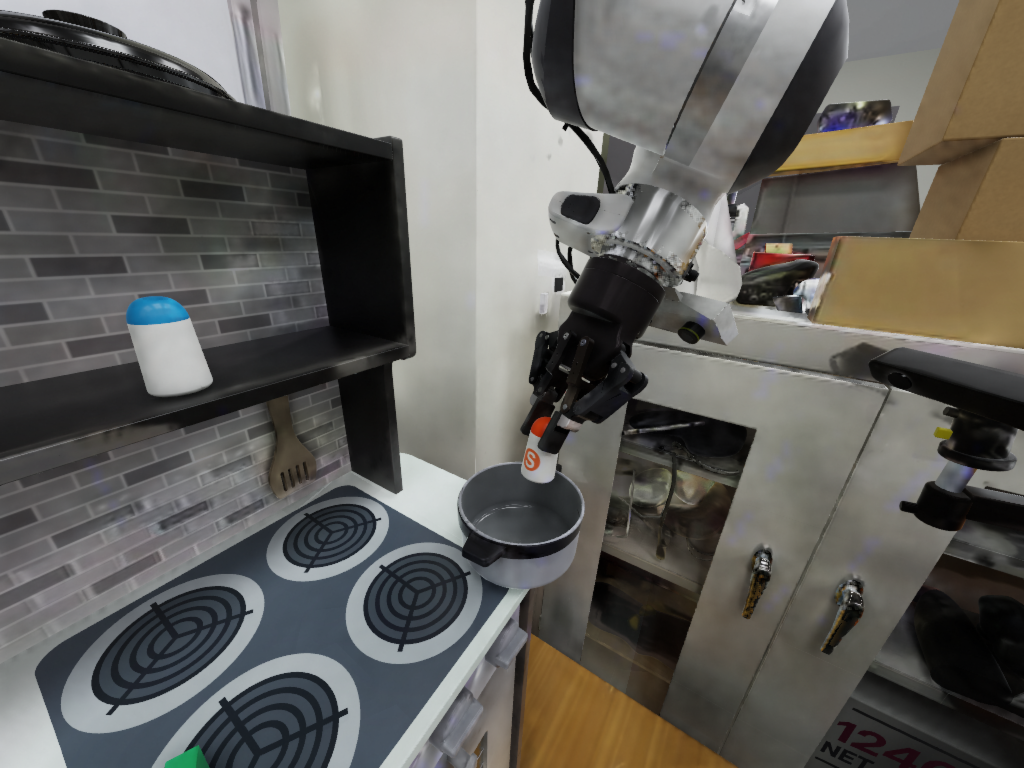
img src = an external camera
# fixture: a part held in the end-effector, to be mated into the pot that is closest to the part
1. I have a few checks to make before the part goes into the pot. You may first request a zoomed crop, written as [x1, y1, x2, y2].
[390, 300, 680, 590]
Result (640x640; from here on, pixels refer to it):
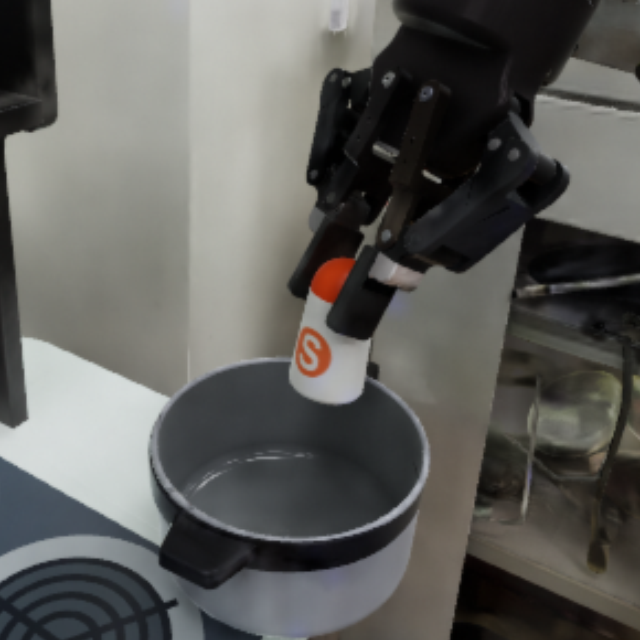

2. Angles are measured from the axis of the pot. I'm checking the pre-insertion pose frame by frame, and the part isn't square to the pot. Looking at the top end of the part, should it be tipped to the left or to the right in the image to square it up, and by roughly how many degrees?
To the left, about 7°

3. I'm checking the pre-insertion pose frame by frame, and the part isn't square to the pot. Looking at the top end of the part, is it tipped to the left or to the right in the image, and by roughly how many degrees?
To the right, about 7°

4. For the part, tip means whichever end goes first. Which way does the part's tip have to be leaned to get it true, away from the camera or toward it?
Away

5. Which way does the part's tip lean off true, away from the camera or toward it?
Toward

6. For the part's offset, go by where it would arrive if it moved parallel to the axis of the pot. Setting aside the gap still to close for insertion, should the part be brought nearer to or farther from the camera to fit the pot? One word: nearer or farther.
nearer

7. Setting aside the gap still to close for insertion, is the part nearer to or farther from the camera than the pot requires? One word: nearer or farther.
farther

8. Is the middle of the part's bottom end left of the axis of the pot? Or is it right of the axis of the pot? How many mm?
right, 14.2 mm

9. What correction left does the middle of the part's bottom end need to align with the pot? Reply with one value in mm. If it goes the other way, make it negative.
+14.2

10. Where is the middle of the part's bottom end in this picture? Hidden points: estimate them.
[324, 385]

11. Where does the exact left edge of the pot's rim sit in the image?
[159, 425]

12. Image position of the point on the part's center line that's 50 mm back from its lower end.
[345, 284]

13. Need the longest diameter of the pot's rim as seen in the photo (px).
266 px

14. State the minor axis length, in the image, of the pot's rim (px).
176 px

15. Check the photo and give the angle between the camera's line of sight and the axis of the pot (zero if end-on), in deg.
51°

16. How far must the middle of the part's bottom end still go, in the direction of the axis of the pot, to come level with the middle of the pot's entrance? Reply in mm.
23.6 mm

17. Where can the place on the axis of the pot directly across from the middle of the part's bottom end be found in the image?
[292, 391]

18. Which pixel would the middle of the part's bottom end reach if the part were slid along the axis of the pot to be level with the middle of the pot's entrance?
[321, 428]

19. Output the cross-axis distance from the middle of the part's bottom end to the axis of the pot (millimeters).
15.4 mm

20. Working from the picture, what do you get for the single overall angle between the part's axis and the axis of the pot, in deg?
8°
